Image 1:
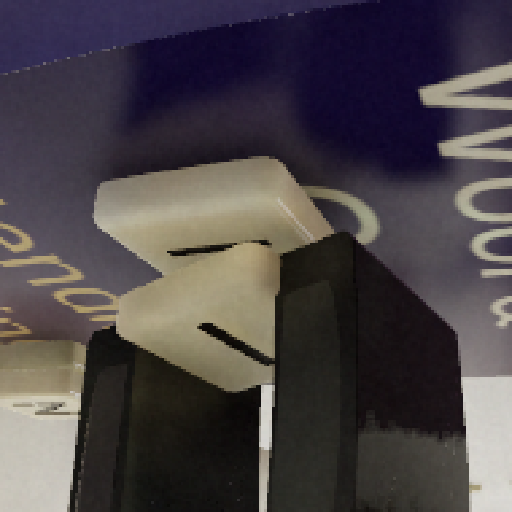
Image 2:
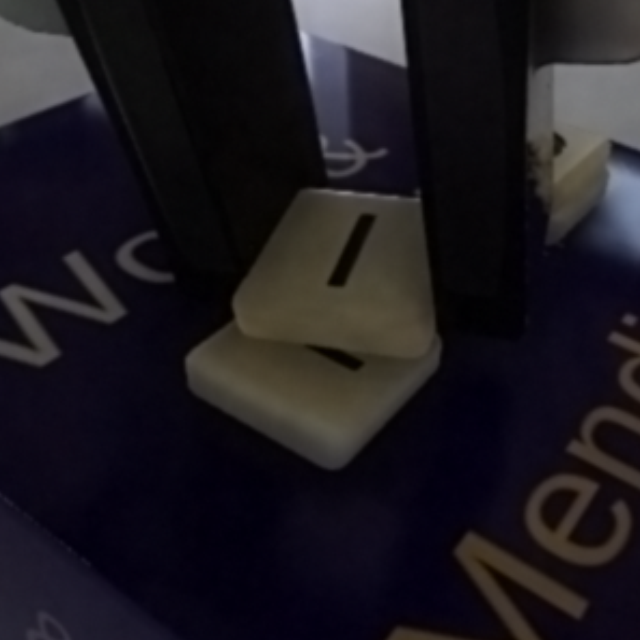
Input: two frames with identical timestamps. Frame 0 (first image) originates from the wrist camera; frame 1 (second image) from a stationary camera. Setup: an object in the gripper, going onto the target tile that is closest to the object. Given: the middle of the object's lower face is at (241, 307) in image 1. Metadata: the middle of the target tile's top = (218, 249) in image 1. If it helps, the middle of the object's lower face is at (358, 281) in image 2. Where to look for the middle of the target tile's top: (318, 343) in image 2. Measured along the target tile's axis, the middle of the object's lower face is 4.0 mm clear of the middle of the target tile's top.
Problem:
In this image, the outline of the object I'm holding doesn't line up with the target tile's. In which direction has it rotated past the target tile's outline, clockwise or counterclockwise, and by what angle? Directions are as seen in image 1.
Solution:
Counterclockwise, 18°.

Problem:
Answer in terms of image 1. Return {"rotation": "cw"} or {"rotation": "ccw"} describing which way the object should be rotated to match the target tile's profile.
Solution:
{"rotation": "cw"}
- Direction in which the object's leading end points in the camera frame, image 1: [0.02, -0.89, 0.45]
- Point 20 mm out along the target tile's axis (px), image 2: (317, 166)

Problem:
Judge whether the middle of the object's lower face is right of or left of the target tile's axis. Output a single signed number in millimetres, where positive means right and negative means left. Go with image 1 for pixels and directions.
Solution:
3

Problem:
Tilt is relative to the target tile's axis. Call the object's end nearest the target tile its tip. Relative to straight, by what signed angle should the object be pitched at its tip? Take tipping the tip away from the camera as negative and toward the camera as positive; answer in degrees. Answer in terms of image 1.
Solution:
+11°

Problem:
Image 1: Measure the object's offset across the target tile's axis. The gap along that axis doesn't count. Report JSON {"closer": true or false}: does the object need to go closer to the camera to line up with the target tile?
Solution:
{"closer": true}
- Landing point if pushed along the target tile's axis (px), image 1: (243, 272)
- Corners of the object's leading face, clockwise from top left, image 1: (112, 297), (253, 235), (369, 318), (232, 363)
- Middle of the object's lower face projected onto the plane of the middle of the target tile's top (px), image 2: (356, 311)
